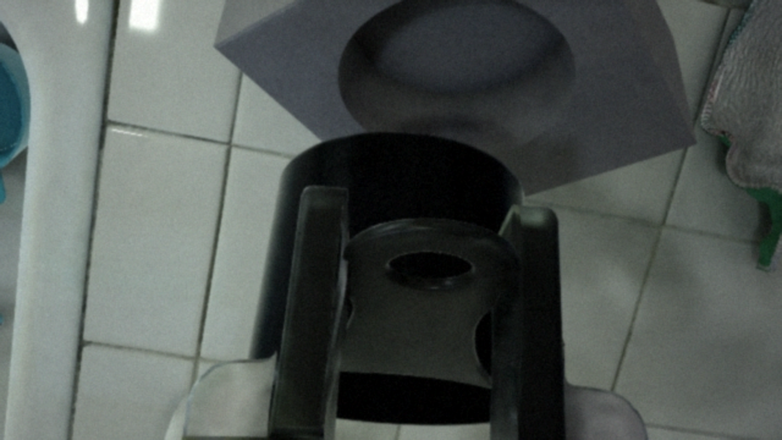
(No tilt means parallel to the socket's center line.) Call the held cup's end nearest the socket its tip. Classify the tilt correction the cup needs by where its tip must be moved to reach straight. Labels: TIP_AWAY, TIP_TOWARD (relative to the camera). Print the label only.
TIP_AWAY
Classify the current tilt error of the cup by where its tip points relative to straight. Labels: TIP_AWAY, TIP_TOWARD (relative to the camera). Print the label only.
TIP_TOWARD
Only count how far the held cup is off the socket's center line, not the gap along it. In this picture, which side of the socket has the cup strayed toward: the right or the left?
It has strayed toward the left.
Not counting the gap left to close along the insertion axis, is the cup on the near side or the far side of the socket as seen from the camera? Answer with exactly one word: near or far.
far
